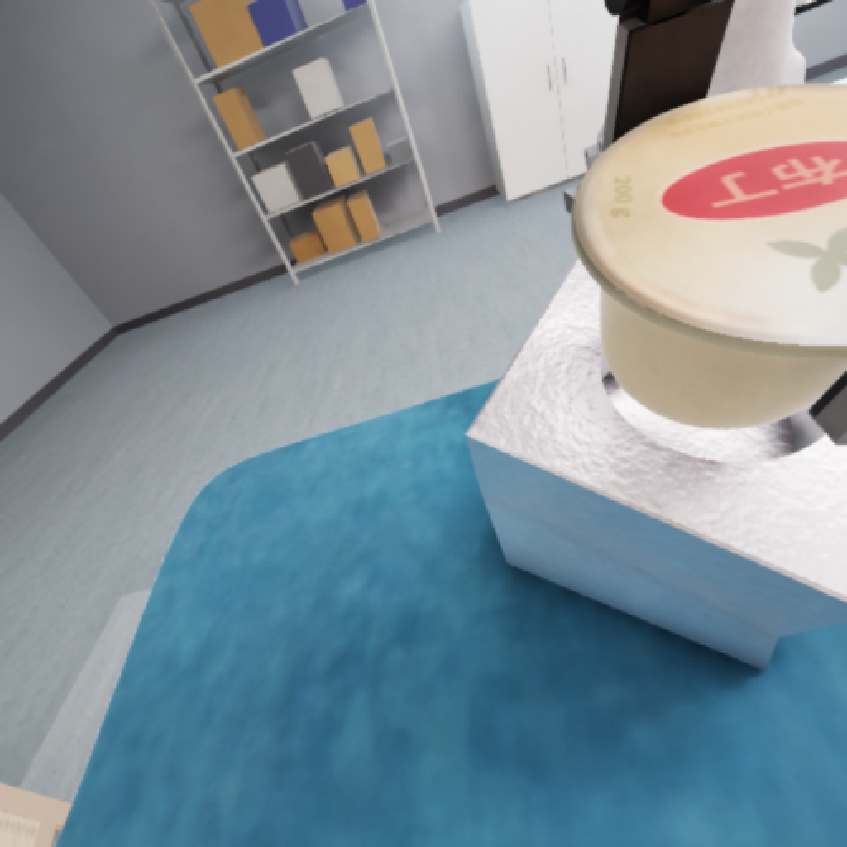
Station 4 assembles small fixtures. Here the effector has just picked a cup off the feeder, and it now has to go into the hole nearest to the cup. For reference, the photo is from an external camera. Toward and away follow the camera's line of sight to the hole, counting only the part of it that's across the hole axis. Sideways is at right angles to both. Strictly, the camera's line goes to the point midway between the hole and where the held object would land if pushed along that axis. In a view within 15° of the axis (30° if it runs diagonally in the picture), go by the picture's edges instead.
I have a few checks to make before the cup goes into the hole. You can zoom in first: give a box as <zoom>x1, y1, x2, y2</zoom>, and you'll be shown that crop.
<zoom>367, 20, 847, 500</zoom>
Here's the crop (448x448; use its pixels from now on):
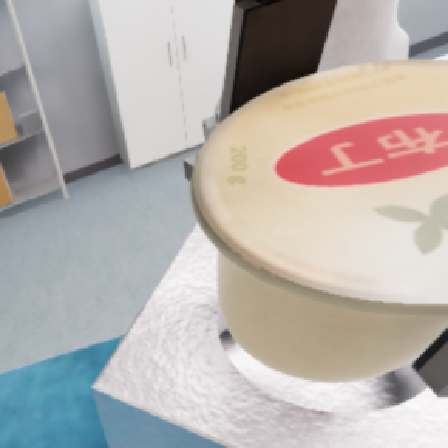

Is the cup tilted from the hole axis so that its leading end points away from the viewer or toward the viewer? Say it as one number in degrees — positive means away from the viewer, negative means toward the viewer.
2

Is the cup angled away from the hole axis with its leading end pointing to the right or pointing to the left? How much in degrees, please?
right, 1°

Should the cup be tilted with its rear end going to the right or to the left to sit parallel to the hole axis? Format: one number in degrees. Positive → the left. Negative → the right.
-1
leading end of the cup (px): x=315, y=309
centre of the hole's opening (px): x=323, y=323
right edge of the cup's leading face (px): x=418, y=340
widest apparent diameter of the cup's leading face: 200 px
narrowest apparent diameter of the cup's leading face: 136 px
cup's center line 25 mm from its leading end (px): x=344, y=249
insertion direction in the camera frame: [0.21, 0.51, 0.83]
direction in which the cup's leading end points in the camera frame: [0.24, 0.49, 0.84]
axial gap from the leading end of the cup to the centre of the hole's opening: 4.8 mm
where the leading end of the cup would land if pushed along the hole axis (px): x=310, y=319
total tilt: 2°
